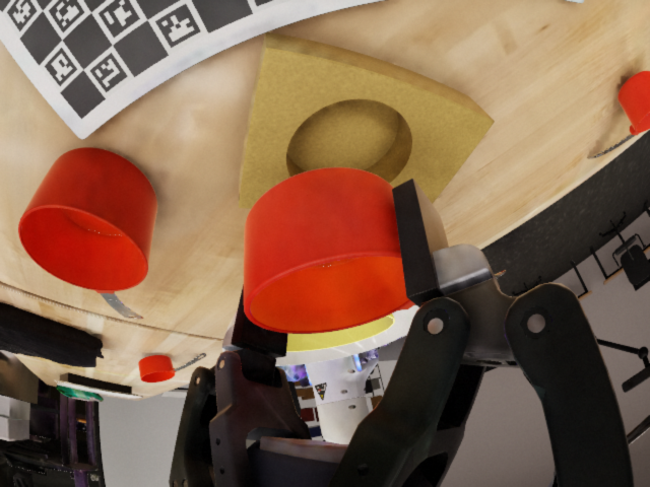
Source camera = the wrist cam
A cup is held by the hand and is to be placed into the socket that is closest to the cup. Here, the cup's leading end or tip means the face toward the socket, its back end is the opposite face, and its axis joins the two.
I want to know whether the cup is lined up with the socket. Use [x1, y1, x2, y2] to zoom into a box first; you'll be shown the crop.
[110, 60, 430, 380]
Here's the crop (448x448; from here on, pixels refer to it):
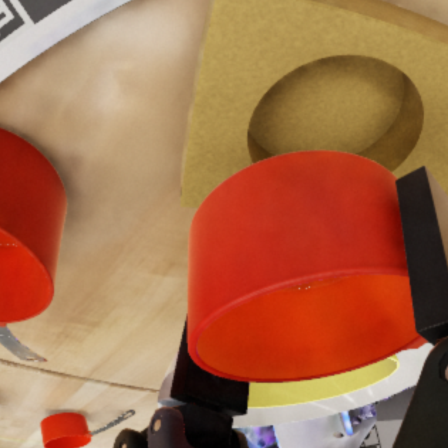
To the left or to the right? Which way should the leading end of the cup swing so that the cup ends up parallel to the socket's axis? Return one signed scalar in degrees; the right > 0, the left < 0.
0
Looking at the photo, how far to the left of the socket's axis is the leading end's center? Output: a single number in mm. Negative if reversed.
+19.9
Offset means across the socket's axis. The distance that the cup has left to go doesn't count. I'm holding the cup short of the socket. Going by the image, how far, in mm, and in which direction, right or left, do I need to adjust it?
19.9 mm, right
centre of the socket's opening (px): (339, 135)
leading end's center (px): (300, 229)
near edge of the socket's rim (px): (319, 58)
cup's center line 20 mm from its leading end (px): (314, 292)
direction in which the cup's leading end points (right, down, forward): [-0.17, -0.82, 0.55]
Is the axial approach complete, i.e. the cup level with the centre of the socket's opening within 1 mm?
no
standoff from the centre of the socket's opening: 38.9 mm
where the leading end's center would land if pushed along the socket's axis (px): (280, 141)
